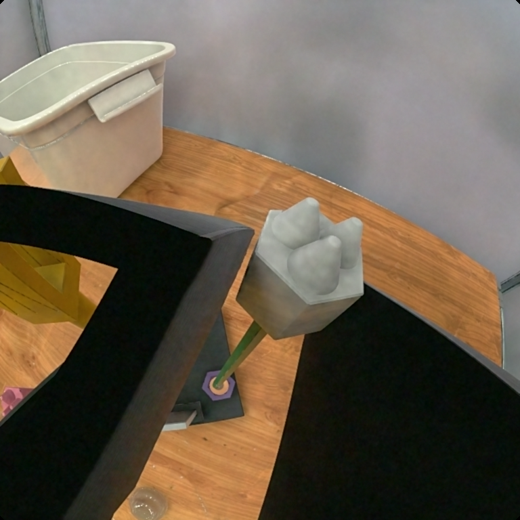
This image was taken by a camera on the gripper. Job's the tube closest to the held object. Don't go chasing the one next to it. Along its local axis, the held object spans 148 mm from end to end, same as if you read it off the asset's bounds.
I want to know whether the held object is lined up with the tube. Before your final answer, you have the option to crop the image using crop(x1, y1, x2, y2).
crop(160, 330, 260, 430)
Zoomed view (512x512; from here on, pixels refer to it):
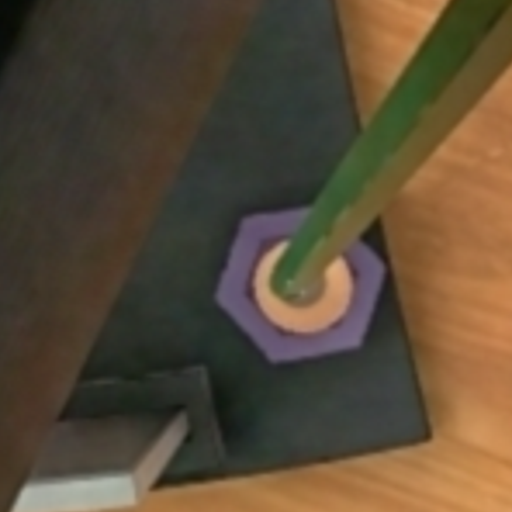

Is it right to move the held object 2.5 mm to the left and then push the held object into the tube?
No. That move goes the wrong way. Swing the held object's rear end 6° to the left and 9° toward the bottom of the picture, pivoting on its leading end. Shift the held object 2.5 mm to the right. Then slide it straight in.
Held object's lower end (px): (284, 285)
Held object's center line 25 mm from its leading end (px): (309, 253)
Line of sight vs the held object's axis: 11°
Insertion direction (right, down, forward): [-0.17, 0.47, 0.87]
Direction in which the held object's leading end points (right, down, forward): [-0.27, 0.59, 0.76]

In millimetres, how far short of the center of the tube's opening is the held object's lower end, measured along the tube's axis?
Hard to tell from nearly end-on: about 0 to 8 mm. A side view would help.
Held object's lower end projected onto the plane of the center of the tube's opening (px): (284, 285)
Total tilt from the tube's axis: 11°
